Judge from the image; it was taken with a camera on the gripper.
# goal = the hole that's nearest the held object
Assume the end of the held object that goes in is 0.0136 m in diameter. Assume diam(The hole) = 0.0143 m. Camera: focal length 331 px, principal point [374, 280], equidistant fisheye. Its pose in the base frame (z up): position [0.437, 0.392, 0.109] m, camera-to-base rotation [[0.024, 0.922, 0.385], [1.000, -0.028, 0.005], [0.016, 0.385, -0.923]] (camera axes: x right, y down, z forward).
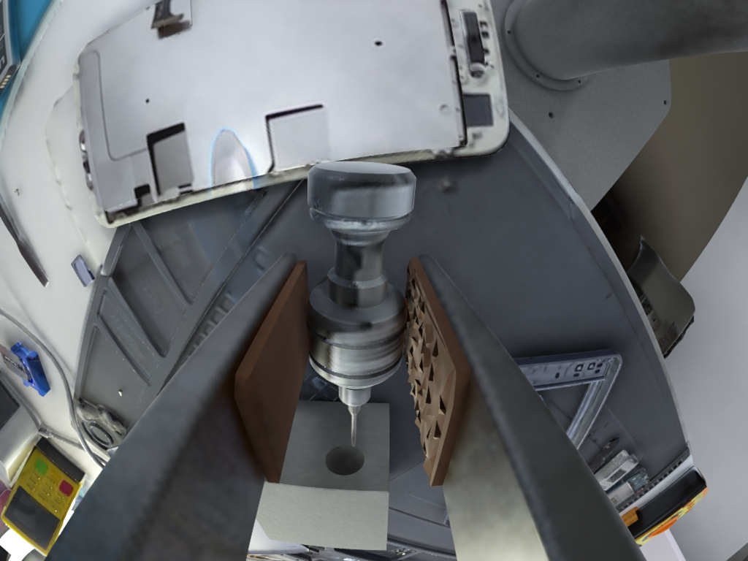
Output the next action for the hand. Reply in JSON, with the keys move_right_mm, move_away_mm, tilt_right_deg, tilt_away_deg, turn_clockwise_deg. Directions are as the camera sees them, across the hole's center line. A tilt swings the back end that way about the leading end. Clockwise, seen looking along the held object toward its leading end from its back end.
{"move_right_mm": -3.6, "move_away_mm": -1.2, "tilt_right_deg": -3, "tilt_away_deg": 4, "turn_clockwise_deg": 0}
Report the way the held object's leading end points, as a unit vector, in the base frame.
[0.99, -0.08, -0.07]
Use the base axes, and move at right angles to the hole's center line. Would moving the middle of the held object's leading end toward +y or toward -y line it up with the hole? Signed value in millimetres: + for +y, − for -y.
-3.4
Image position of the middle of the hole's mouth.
[344, 459]
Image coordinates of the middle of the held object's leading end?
[353, 446]
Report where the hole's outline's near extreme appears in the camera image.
[346, 475]
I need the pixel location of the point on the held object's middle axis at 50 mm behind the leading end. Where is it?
[356, 334]
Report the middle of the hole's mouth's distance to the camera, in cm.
12.6 cm
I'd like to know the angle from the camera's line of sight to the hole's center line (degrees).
36.6°
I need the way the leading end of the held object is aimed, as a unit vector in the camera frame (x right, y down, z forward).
[-0.06, 0.89, 0.45]
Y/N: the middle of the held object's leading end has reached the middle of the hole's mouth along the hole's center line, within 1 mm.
no
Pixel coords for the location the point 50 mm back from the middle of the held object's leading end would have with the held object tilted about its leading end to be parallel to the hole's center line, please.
[344, 327]
